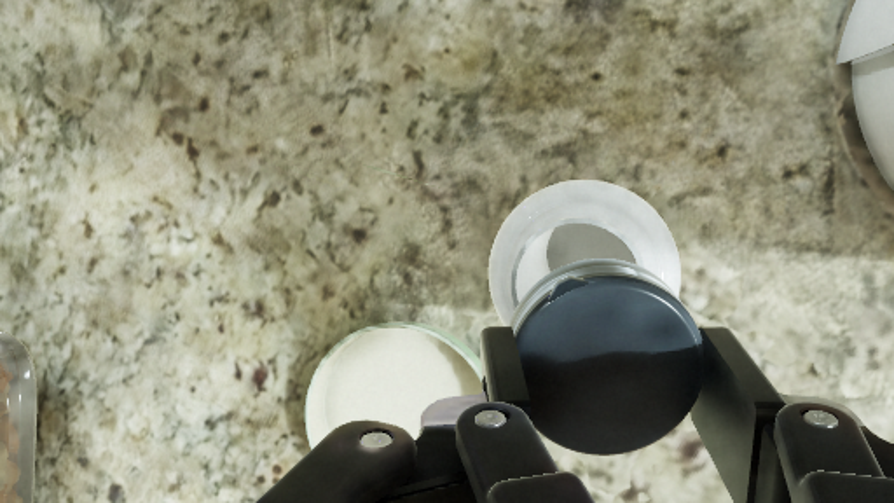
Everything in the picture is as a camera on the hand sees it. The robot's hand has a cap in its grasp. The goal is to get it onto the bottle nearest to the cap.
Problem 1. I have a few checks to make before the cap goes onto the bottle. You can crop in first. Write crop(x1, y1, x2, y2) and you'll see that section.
crop(460, 73, 890, 503)
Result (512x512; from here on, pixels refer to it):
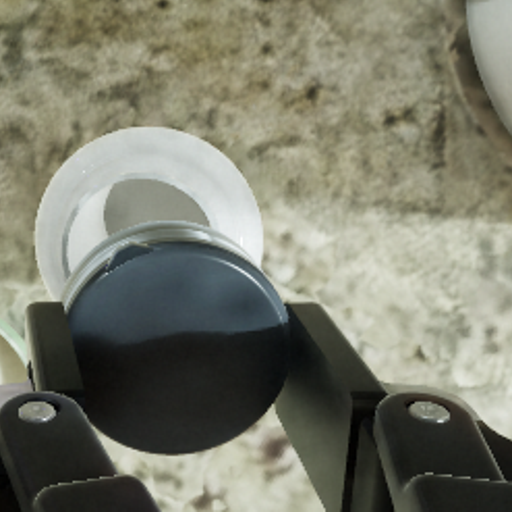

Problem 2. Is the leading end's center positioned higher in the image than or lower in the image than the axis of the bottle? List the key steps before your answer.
Leading end at (163, 323), bottle at (140, 252)
Gap along the axis ≈ 10.5 mm
Pushed straight on, it lands at (165, 313)
Its miss has a component of 60.5 px toward the bottom of the picture
Scale that way ≈ 5.04 px/mm
Offset = 60.5 / 5.04 = 12.0 mm
=> Lower

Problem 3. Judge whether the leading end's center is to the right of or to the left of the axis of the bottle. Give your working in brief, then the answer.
Leading end at (163, 323), bottle at (140, 252)
Gap along the axis ≈ 10.5 mm
Pushed straight on, it lands at (165, 313)
Its miss has a component of 25.1 px to the right
Scale that way ≈ 5.15 px/mm
Offset = 25.1 / 5.15 = 4.9 mm
=> Right

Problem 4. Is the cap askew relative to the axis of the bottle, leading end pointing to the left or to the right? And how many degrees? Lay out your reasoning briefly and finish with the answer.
Leading end at (163, 323)
10 mm back along its center line: (172, 345)
If it were straight, that would be at (162, 334)
The difference has a component of 10.3 px to the right
At about 5.81 px/mm, that's 10.3 / 5.81 = 1.8 mm
Its rear end leans asin(1.8 / 10) = 10° that way, so its leading end points to the left
=> Left, 10°

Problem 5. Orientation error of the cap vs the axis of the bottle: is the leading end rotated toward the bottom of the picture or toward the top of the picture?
Up

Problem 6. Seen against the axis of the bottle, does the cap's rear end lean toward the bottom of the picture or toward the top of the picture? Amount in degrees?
Down, 12°

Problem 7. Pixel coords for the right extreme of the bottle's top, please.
(224, 254)

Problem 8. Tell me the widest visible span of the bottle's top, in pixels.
163 px

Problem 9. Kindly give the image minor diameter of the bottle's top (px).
158 px

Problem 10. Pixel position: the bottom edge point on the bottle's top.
(139, 332)

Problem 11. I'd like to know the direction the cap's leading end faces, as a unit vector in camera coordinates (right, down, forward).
[0.03, -0.27, 0.96]
